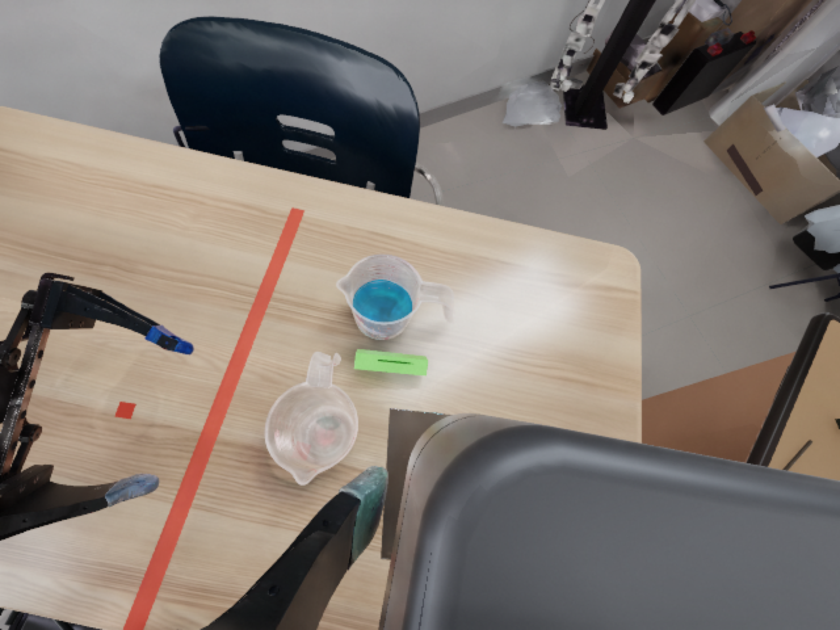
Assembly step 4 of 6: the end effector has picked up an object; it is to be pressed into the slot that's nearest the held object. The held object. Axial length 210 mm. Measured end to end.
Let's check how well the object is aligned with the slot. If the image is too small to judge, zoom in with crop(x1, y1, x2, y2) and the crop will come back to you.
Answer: crop(310, 320, 450, 460)
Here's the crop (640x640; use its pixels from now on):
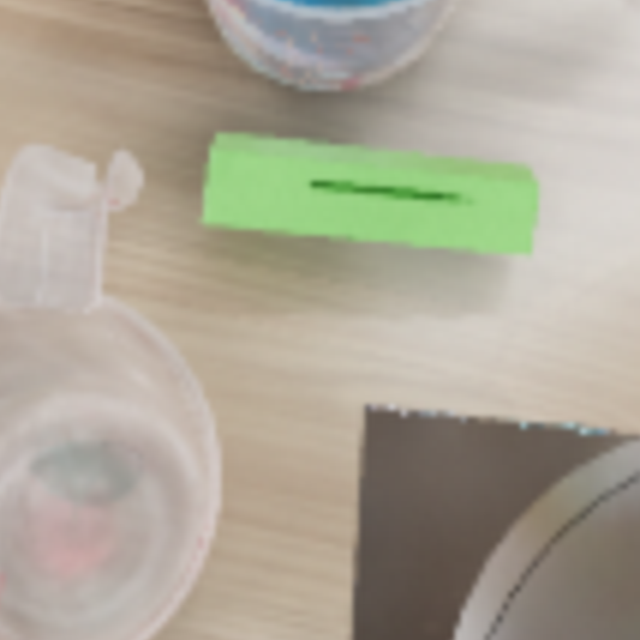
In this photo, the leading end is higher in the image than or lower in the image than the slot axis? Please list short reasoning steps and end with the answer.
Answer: Leading end at [507, 420], slot at [392, 192]
Gap along the axis ≈ 210.6 mm
Pushed straight in, it lands at [422, 176]
Its miss has a component of 14.8 px toward the top of the picture
Scale that way ≈ 3.68 px/mm
Offset = 14.8 / 3.68 = 4.0 mm
Answer: Higher
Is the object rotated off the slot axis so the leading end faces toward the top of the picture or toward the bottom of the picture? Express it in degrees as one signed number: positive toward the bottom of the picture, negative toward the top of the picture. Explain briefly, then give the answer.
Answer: Leading end at [507, 420]
30 mm back along its center line: [526, 488]
If it were straight, that would be at [531, 490]
The difference has a component of 2.1 px toward the top of the picture
At about 7.32 px/mm, that's 2.1 / 7.32 = 0.3 mm
Its tail end leans asin(0.3 / 30) = 1° that way, so its leading end points toward the bottom of the picture
Answer: +1
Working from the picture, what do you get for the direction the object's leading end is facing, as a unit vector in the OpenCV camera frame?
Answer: [-0.09, -0.05, 0.99]
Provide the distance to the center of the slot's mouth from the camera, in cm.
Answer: 47.9 cm
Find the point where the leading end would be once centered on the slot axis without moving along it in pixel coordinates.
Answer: [453, 448]
